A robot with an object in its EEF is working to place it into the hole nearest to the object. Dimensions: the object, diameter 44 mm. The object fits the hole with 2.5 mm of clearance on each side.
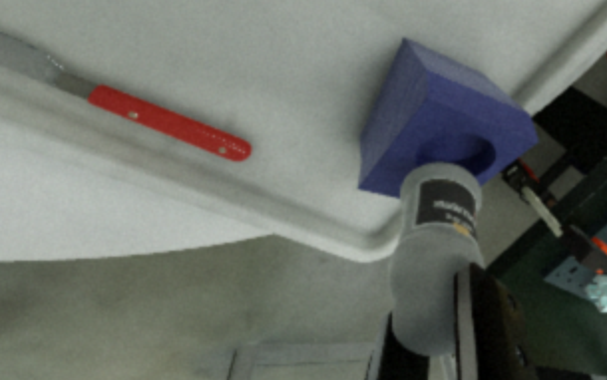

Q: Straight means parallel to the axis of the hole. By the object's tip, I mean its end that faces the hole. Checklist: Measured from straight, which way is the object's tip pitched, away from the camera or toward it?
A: The tip is pitched 23° away from the camera.
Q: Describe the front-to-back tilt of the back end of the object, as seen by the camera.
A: Leaning toward the camera
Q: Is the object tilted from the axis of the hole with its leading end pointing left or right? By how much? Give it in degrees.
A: 3° right
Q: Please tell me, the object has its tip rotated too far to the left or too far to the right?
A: Too far to the right.
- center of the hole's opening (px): [455, 158]
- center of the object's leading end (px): [441, 195]
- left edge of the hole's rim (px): [414, 161]
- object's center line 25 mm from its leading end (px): [439, 230]
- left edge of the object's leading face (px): [400, 196]
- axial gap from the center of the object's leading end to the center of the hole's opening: 24 mm
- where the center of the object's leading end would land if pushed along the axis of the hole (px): [439, 158]
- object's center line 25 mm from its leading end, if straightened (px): [443, 242]
